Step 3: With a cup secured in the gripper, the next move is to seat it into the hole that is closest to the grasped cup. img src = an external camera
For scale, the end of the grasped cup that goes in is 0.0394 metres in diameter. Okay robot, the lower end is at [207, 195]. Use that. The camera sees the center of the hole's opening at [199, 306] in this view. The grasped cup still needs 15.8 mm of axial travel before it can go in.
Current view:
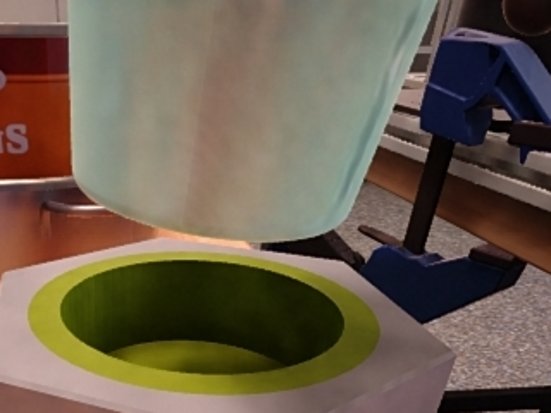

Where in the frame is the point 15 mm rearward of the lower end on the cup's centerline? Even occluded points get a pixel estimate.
[230, 70]

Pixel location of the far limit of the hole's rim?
[202, 260]

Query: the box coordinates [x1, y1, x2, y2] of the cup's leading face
[72, 158, 344, 248]

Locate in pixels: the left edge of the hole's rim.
[63, 297]

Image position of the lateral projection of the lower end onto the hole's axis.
[207, 197]

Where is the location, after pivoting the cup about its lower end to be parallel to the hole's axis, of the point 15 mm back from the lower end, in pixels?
[217, 69]

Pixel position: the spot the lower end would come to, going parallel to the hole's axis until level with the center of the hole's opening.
[198, 303]

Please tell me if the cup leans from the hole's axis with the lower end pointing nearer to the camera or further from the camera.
Further

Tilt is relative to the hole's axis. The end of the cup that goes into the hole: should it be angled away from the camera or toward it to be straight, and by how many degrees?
Toward the camera, 3°

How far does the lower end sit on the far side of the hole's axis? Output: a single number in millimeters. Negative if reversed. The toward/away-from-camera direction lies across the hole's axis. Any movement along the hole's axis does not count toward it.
0.8

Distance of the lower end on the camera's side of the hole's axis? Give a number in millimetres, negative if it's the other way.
-0.8

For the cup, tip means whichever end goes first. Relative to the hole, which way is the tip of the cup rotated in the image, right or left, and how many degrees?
Left, 6 degrees

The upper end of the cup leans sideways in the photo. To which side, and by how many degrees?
Right, 6°
